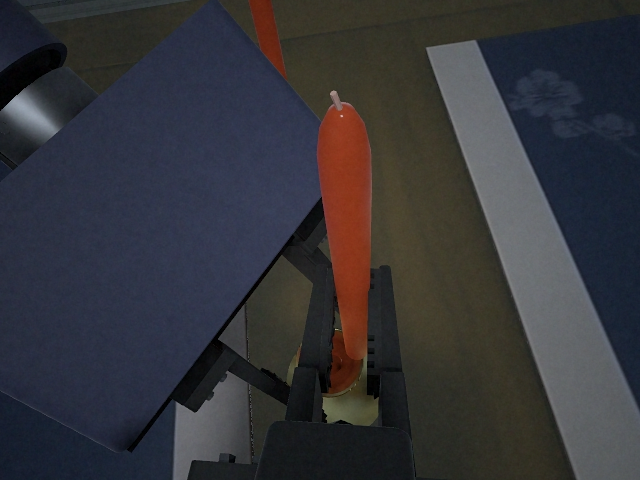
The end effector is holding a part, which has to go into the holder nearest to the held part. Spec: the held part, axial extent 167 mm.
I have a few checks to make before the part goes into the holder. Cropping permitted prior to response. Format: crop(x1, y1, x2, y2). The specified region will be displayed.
crop(270, 260, 450, 440)
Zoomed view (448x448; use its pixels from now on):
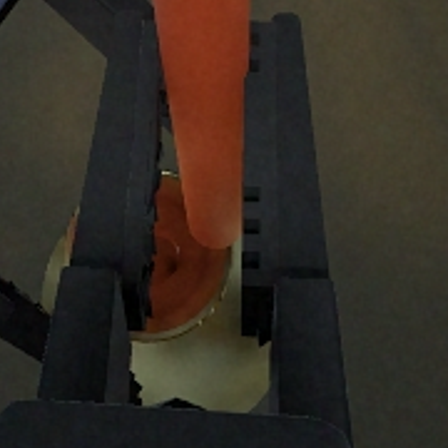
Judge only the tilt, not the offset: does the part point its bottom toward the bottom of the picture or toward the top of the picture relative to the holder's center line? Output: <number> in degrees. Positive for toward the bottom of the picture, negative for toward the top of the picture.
0.6
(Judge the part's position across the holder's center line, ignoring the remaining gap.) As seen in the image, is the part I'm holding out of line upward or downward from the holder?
upward
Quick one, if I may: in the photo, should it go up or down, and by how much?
Down, 5.2 mm
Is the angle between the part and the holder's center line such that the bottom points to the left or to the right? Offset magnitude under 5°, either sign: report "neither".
neither
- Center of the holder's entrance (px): (147, 251)
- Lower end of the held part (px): (216, 221)
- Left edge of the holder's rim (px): (73, 252)
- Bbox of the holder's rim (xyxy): [73, 177, 222, 329]
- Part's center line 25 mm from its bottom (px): (214, 189)
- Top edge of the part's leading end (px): (215, 193)
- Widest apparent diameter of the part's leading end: 58 px
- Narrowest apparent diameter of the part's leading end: 56 px
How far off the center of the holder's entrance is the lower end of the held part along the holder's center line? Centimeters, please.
Unclear from nearly end-on: about 0.00 to 1.40 cm. A look from the side would help.
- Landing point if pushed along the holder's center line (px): (216, 223)
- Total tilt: 0.7°
